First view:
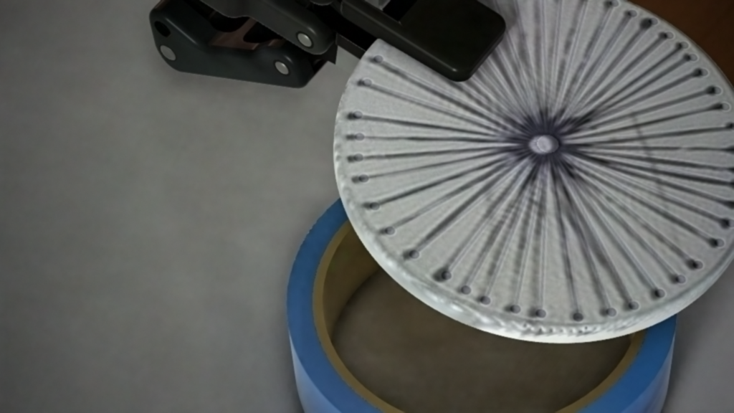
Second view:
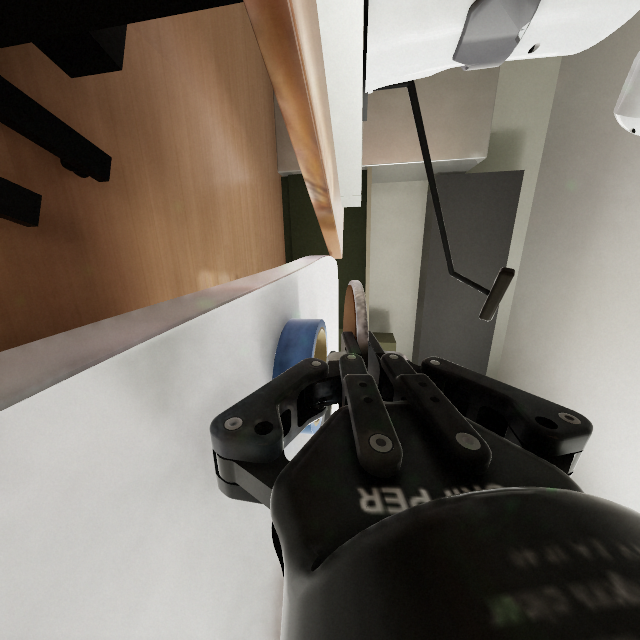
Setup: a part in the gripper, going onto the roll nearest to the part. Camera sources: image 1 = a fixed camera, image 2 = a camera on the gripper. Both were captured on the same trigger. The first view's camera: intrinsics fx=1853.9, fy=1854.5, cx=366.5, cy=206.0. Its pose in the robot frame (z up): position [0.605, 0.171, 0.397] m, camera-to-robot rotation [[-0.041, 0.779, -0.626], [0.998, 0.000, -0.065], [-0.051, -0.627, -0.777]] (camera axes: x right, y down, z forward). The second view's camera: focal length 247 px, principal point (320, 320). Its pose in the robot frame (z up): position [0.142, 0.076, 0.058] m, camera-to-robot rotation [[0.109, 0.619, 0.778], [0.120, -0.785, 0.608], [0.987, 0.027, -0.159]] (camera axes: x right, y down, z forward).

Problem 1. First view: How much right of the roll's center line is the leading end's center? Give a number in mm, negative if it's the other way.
14.9

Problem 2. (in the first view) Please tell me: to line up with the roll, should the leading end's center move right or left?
left

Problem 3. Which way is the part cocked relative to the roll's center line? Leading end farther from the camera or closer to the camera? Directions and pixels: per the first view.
farther

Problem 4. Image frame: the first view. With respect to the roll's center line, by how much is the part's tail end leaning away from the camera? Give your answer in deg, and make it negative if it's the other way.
-6

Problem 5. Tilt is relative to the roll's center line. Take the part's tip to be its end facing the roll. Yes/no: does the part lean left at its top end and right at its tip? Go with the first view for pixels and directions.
no

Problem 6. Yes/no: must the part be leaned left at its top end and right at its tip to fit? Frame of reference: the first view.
yes

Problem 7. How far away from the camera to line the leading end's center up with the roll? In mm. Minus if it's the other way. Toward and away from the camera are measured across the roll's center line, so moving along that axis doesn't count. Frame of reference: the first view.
-24.3

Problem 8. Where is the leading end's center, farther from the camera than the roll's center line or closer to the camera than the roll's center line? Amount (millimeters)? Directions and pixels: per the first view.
farther, 24.3 mm
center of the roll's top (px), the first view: (480, 296)
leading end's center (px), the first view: (543, 161)
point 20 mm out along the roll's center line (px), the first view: (480, 246)
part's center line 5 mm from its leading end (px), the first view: (546, 150)
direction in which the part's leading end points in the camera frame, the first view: [-0.05, 0.54, 0.84]
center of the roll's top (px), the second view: (320, 373)
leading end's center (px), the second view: (347, 344)
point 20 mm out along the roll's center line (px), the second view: (344, 375)
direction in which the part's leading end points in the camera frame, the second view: [-1.00, -0.01, 0.01]
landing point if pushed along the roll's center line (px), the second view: (319, 343)
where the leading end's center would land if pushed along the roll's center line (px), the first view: (541, 219)
